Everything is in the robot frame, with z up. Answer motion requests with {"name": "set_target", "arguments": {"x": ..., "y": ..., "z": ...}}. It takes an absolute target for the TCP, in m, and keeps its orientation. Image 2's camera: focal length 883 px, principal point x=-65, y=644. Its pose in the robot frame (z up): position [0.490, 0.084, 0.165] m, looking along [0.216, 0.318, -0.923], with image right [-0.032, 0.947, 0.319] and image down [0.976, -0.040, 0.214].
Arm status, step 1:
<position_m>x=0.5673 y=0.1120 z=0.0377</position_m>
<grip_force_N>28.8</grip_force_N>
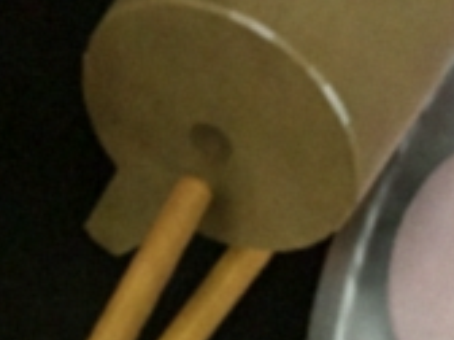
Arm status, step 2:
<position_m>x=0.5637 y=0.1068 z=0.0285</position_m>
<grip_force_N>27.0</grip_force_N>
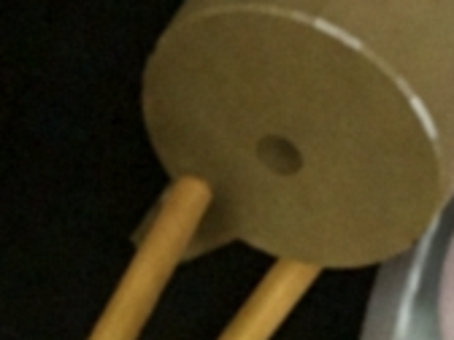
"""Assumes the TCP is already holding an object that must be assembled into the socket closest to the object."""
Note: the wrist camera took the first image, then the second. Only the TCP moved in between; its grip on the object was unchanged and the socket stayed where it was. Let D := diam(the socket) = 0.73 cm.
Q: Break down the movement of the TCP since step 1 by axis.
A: x=-0.0036 y=-0.0052 z=-0.0092

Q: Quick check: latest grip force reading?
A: 27.0 N
